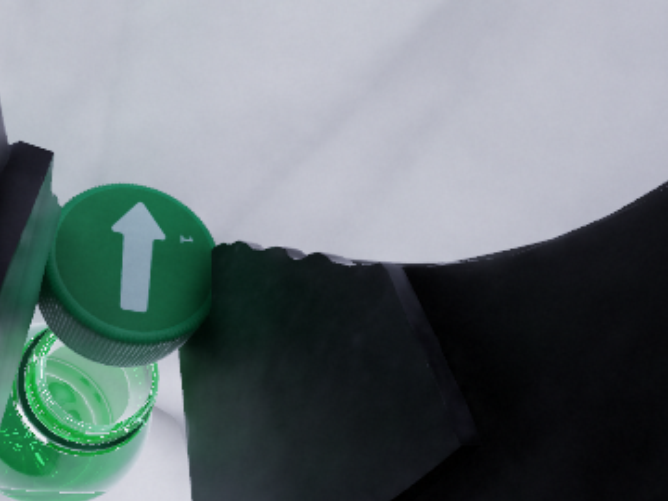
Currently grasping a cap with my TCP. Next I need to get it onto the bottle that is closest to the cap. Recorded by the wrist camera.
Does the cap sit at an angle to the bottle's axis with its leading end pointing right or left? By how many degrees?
2 deg right

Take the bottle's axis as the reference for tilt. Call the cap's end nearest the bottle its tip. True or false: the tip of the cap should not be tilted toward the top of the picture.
False

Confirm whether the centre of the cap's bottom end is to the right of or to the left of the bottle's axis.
Left

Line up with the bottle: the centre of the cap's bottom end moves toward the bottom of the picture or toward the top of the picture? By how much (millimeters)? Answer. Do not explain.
11.5 mm down

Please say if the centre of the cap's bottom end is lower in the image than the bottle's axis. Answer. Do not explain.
No
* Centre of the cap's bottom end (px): [119, 287]
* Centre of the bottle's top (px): [99, 372]
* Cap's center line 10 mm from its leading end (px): [133, 262]
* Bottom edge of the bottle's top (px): [98, 433]
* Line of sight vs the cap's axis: 28 deg
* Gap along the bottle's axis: 18.8 mm
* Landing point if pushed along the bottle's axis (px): [96, 319]
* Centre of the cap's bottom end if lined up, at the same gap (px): [124, 350]
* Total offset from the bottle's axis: 11.5 mm
